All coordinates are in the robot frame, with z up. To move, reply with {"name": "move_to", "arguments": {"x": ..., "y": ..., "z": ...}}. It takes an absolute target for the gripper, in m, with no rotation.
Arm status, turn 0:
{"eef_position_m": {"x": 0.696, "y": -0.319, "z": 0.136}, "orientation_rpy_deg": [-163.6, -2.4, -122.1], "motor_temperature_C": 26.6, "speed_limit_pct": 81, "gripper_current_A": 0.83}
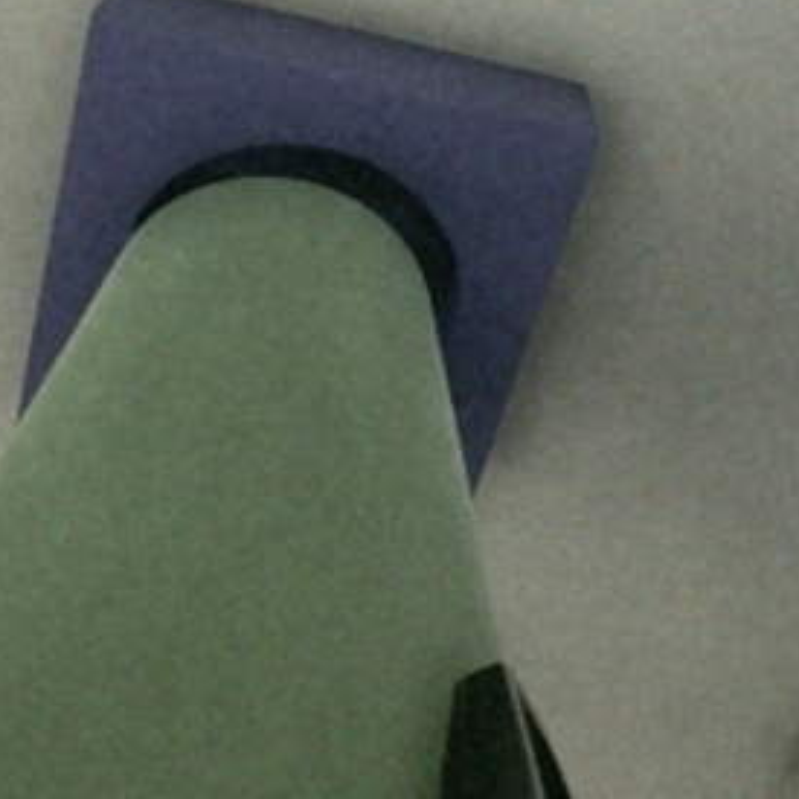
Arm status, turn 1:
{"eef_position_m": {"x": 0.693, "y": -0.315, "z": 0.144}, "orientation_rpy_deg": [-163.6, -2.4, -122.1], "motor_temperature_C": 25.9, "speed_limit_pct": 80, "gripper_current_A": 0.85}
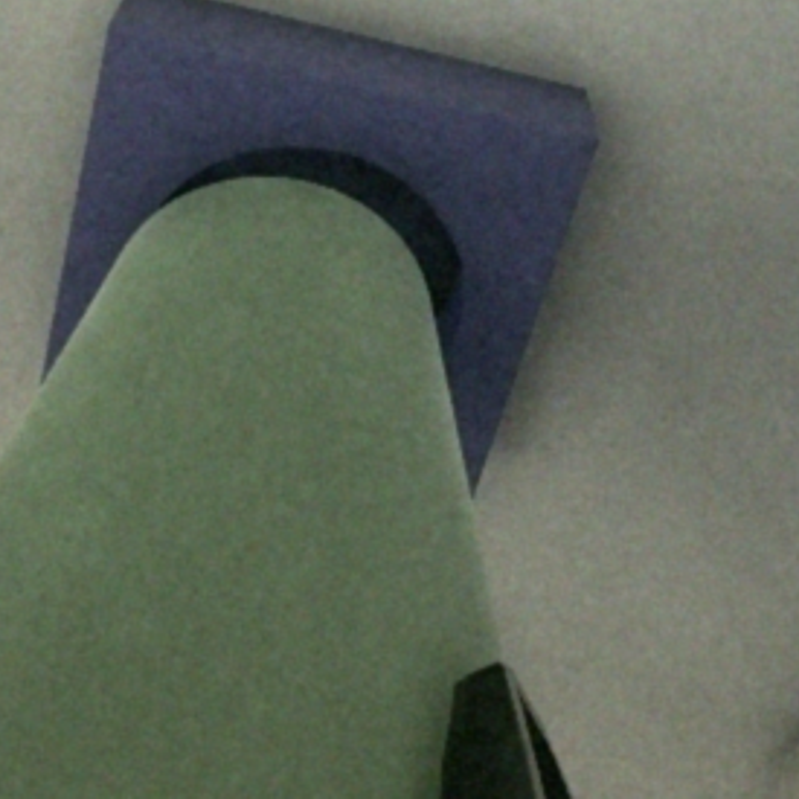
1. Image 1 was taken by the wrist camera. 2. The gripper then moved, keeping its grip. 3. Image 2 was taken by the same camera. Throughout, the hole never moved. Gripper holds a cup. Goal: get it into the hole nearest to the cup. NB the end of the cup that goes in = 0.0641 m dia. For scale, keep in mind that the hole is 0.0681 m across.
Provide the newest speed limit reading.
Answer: 80%

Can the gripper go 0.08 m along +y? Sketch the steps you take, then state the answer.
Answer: Now at {"x": 0.693, "y": -0.315, "z": 0.144}
Move by {"x": 0.000, "y": 0.080, "z": 0.000}
x: 0.693 + 0.000 = 0.693
y: -0.315 + 0.080 = -0.235
z: 0.144 + 0.000 = 0.144
Answer: {"name": "move_to", "arguments": {"x": 0.693, "y": -0.235, "z": 0.144}}

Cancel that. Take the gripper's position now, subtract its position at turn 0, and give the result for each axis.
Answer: {"x": -0.003, "y": 0.004, "z": 0.008}
